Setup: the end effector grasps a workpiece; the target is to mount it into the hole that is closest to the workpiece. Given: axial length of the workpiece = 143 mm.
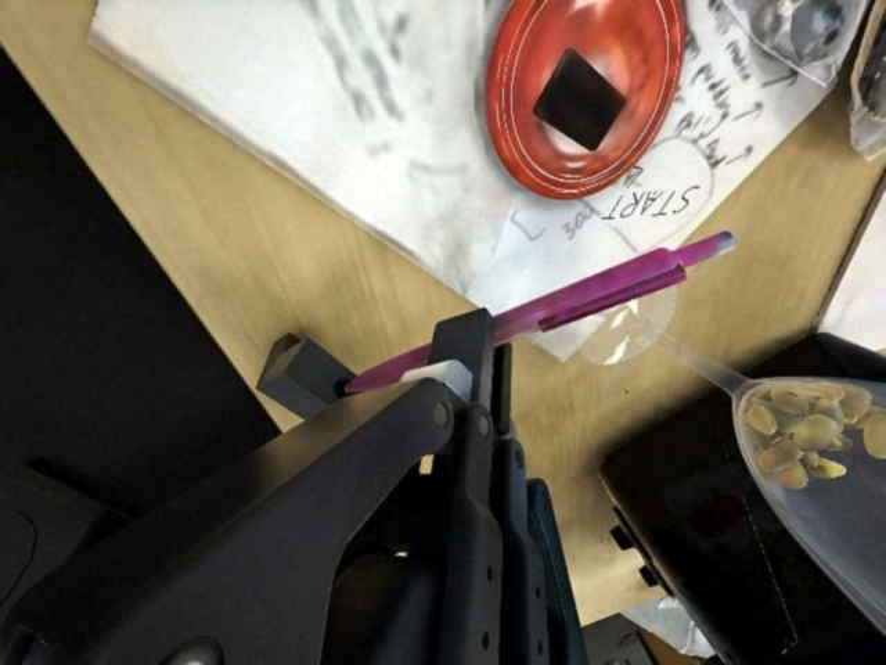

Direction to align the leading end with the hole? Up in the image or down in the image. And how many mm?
up, 0.1 mm
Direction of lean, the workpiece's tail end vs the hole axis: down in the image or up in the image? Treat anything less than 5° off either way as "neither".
neither
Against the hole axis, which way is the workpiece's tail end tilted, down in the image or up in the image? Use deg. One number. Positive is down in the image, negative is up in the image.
0
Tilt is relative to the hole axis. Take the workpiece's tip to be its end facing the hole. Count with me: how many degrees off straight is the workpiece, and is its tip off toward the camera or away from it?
12 degrees, toward the camera.
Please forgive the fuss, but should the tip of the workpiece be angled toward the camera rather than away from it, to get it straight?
No
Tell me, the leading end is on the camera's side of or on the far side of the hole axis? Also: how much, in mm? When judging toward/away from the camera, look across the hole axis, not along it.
camera's side, 8.2 mm
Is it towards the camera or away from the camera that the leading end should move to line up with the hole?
away
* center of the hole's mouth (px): (345, 390)
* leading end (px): (346, 389)
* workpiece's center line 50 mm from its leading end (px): (441, 352)
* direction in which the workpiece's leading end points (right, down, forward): [-0.85, 0.35, 0.40]
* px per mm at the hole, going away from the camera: 1.8
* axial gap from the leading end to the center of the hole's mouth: 12.6 mm
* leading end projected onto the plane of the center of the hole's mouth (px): (331, 395)
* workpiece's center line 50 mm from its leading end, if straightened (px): (426, 358)
